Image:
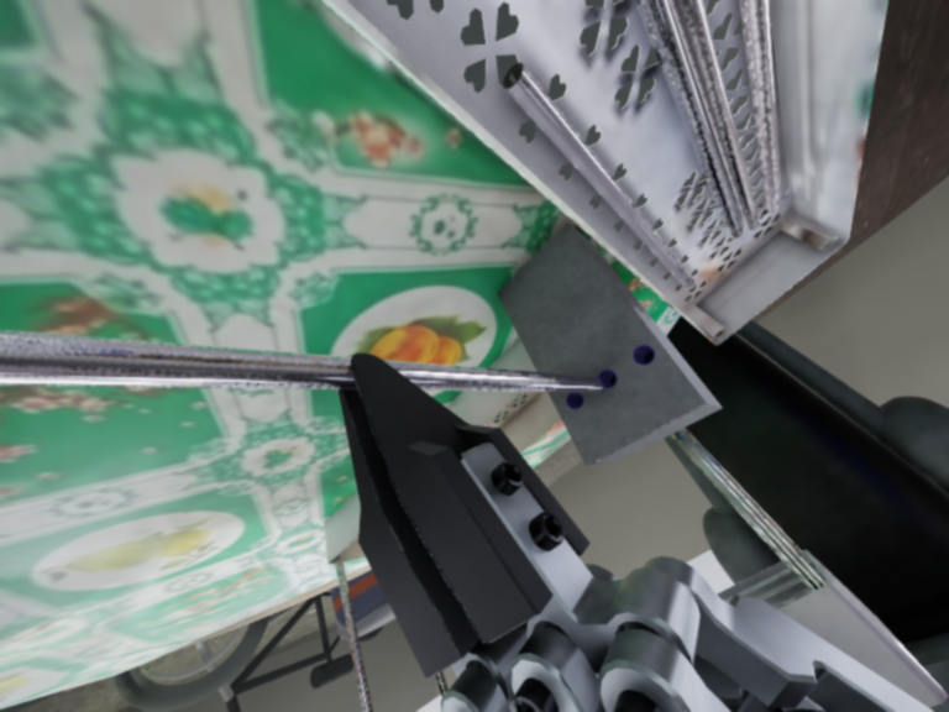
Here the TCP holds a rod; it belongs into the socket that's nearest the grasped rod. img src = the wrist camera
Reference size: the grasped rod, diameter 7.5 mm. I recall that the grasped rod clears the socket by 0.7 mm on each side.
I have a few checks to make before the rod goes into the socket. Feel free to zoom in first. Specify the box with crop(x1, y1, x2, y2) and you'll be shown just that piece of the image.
crop(530, 320, 660, 450)
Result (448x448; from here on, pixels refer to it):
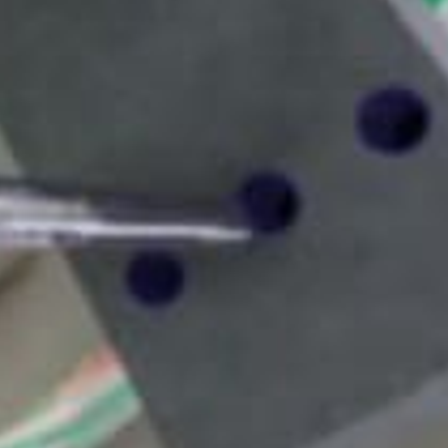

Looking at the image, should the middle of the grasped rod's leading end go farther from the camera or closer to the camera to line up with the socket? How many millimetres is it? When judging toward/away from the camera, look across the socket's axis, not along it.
closer, 2.8 mm

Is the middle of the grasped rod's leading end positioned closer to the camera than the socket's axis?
no

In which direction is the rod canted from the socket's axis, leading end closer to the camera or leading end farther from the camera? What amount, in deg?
0.0°
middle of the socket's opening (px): [266, 203]
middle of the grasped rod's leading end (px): [225, 222]
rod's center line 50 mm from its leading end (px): [15, 212]
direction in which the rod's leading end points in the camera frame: [0.71, 0.08, 0.70]
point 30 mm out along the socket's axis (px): [163, 176]
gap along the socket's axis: 4.8 mm
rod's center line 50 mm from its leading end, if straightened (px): [23, 177]
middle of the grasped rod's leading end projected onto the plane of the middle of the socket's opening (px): [240, 225]
